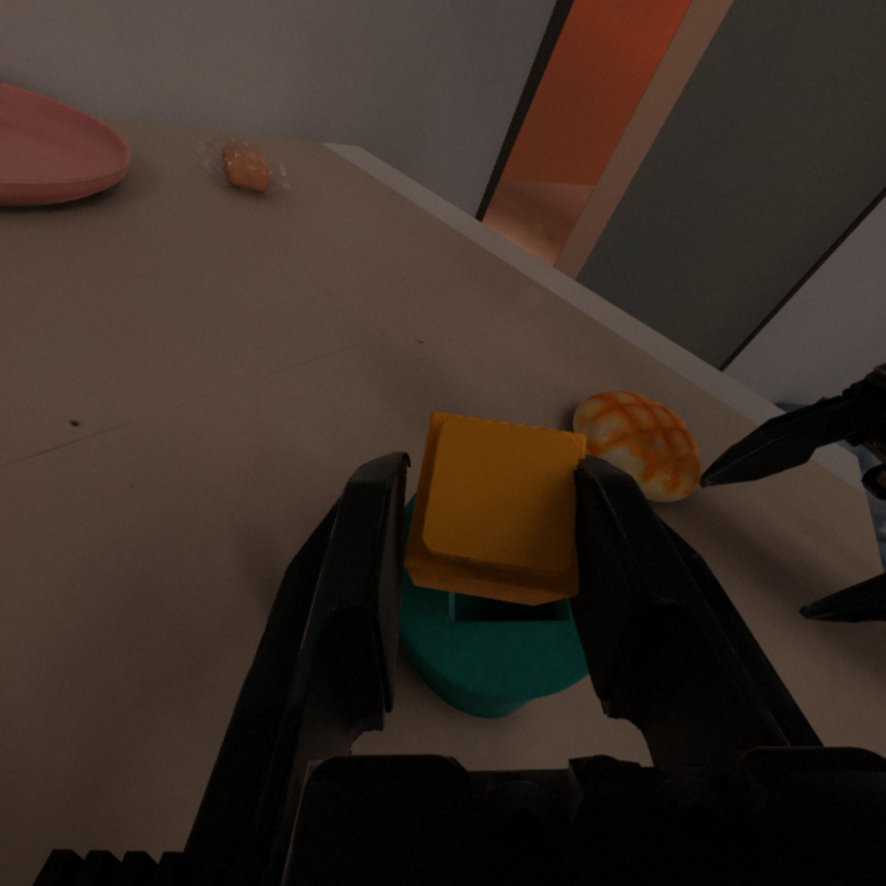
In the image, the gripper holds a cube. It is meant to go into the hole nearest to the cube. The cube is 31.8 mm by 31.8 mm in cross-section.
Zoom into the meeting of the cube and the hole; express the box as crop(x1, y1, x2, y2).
crop(300, 390, 630, 720)
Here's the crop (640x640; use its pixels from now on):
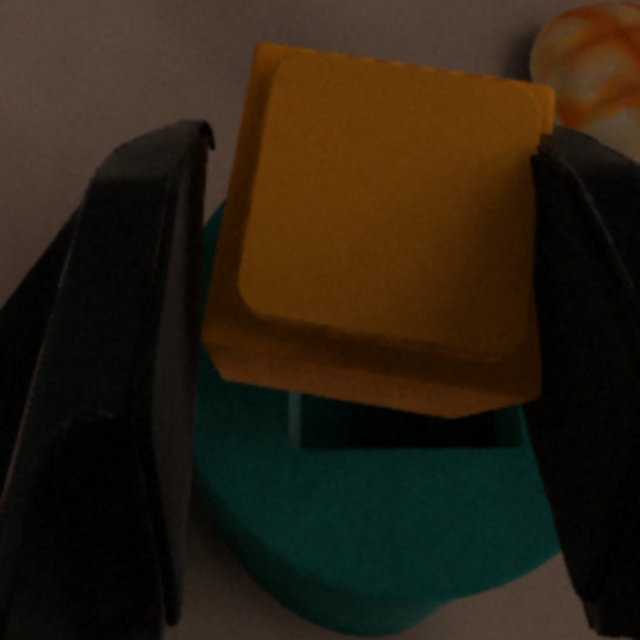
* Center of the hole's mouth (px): (397, 331)
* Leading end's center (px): (353, 280)
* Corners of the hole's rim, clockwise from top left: (288, 231), (496, 225), (523, 447), (288, 449)
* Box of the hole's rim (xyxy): [288, 225, 523, 449]
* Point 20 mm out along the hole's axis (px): (402, 293)
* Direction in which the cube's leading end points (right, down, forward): [-0.01, 0.38, 0.93]

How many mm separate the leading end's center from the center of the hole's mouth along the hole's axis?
Unclear when looking along the axis: about 10 to 25 mm. A side view would settle it.
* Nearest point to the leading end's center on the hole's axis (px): (401, 302)
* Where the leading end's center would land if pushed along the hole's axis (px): (354, 311)

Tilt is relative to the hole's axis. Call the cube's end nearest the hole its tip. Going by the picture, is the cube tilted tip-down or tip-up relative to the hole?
tip-up

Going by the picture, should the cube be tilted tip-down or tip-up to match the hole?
tip-down

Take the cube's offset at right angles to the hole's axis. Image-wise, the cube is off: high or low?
High

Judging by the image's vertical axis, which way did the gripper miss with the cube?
Up

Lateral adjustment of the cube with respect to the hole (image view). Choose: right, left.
Right

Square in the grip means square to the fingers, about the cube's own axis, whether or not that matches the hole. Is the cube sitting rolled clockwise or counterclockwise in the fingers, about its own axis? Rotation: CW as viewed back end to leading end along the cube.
Clockwise

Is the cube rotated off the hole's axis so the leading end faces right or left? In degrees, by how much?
Left, 5.7°

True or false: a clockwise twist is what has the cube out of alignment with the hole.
True

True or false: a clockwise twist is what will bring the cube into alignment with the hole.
False
